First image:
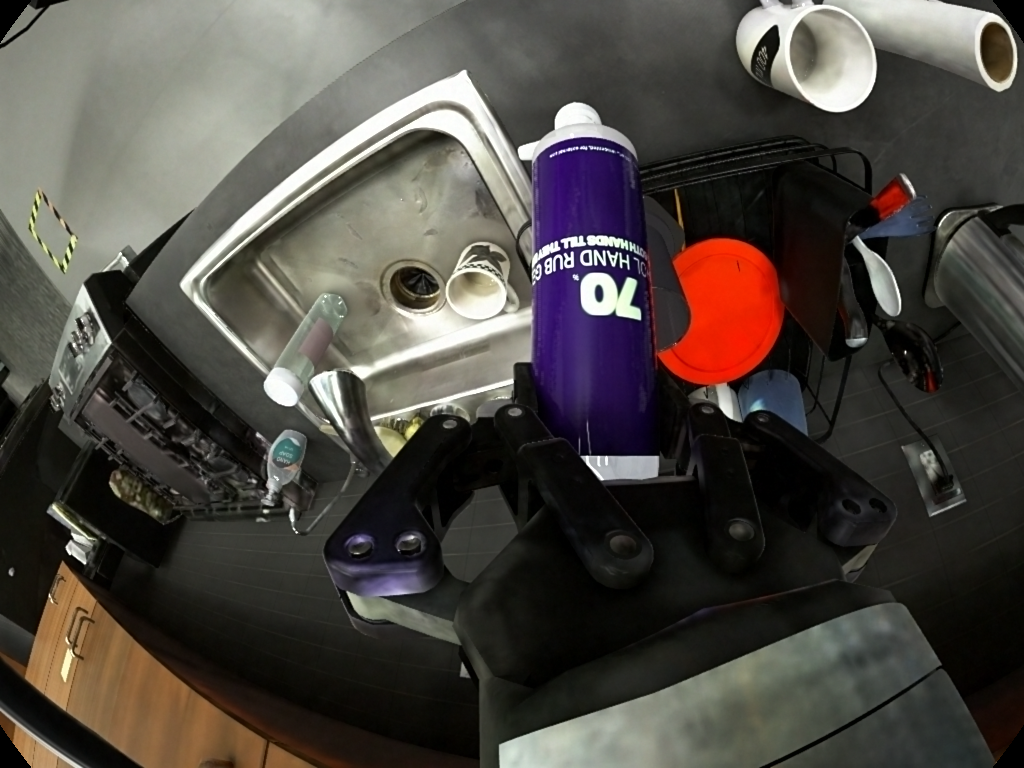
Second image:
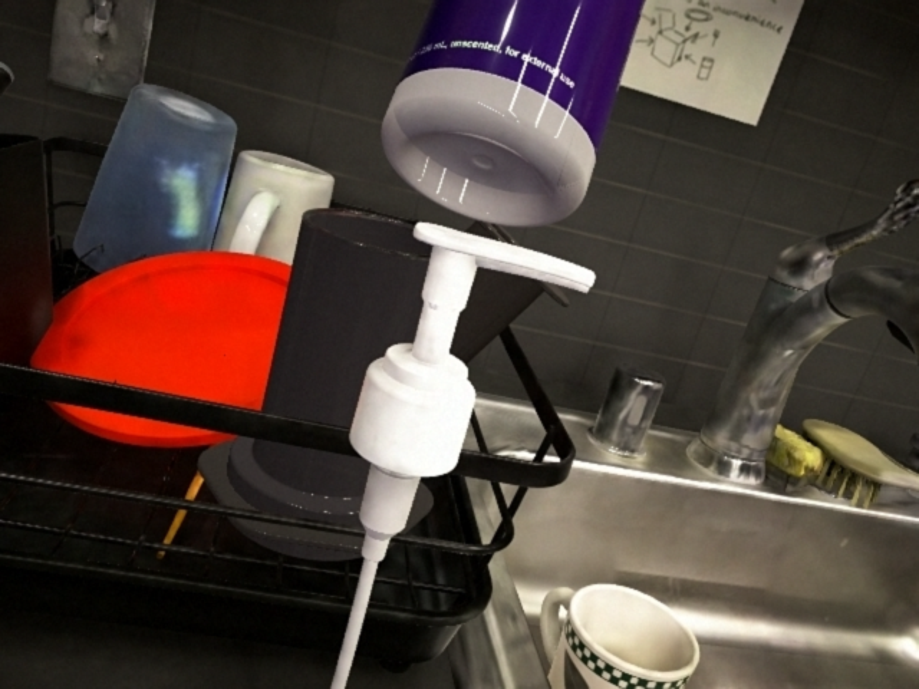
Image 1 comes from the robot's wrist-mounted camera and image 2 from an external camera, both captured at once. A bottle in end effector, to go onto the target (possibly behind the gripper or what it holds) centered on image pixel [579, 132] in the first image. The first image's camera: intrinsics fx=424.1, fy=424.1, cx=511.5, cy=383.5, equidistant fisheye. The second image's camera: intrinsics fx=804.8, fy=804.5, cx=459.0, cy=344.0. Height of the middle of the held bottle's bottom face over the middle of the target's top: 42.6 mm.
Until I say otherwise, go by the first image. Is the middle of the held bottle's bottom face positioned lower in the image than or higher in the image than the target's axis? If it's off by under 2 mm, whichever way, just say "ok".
ok
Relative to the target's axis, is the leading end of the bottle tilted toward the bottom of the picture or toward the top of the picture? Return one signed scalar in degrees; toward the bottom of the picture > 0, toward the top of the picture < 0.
-33
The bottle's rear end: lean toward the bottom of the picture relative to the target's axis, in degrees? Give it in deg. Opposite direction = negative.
+33
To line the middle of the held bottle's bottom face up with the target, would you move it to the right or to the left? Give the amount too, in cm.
0.03 cm left
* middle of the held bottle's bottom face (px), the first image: [584, 153]
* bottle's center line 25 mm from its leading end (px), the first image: [587, 196]
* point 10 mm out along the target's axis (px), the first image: [580, 136]
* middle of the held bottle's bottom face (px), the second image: [476, 181]
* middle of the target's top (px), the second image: [428, 358]
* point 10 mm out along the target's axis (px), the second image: [439, 319]
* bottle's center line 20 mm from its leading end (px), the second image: [503, 106]
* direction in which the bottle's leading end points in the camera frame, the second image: [-0.31, 0.91, -0.26]
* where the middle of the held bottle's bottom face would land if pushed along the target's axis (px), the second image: [428, 357]
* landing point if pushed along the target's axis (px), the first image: [580, 133]
